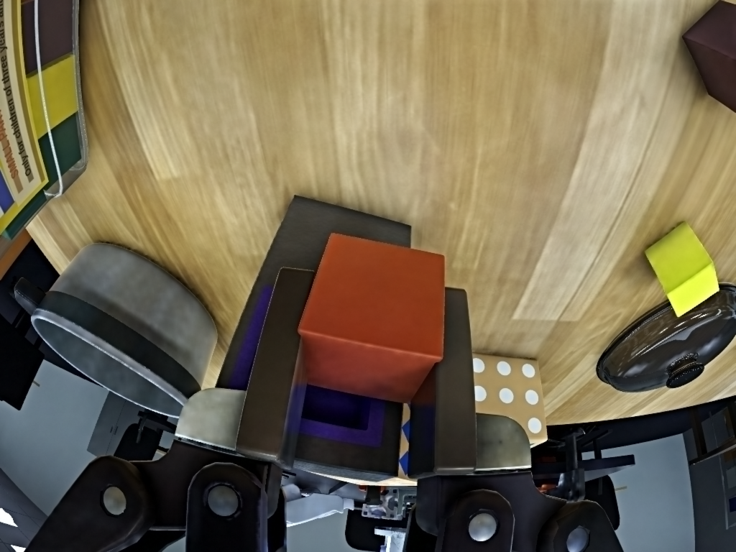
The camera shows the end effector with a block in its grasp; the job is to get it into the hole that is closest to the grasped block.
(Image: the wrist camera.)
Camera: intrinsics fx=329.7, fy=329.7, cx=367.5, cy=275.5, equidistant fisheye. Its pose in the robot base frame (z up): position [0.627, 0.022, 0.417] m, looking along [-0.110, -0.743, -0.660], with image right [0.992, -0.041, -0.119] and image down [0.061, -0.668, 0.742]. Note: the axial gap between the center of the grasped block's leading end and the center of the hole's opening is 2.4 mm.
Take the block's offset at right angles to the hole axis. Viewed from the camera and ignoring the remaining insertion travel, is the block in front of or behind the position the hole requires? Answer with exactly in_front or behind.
behind
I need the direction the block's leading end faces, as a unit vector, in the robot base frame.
[-0.16, -0.99, -0.01]
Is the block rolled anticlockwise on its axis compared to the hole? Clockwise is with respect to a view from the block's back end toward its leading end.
no
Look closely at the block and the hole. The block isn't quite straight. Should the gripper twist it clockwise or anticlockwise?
anticlockwise
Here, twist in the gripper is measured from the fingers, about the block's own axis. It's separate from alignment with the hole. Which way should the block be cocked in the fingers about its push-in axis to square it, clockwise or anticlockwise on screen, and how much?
anticlockwise, 5.3°
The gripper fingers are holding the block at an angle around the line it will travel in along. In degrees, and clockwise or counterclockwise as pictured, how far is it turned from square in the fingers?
5.3 degrees, clockwise
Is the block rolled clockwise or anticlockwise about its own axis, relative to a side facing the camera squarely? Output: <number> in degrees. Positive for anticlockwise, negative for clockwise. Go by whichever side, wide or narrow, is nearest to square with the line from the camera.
+2.5
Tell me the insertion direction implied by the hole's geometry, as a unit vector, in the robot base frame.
[-0.29, -0.96, 0.00]
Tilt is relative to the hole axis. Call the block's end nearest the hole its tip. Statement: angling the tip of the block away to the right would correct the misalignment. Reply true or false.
false
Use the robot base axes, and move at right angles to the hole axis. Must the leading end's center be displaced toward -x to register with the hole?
yes
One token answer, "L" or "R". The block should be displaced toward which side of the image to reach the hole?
L
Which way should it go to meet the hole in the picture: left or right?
Left
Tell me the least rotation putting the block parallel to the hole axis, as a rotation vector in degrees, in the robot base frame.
[-1, 0, -8]
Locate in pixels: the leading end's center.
(366, 349)
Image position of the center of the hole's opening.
(315, 361)
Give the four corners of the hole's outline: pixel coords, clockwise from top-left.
(273, 298), (379, 324), (367, 430), (239, 401)
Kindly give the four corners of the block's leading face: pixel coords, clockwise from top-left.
(328, 299), (419, 317), (410, 404), (304, 383)
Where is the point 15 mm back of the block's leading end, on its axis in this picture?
(373, 316)
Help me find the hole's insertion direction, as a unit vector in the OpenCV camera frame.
[-0.25, 0.62, 0.74]
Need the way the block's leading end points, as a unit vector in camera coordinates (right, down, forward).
[-0.11, 0.64, 0.76]
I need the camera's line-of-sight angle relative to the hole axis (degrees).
25.0
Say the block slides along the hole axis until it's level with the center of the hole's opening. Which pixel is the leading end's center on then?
(363, 353)
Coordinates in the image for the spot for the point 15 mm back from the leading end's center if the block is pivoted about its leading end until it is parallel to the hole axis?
(383, 318)
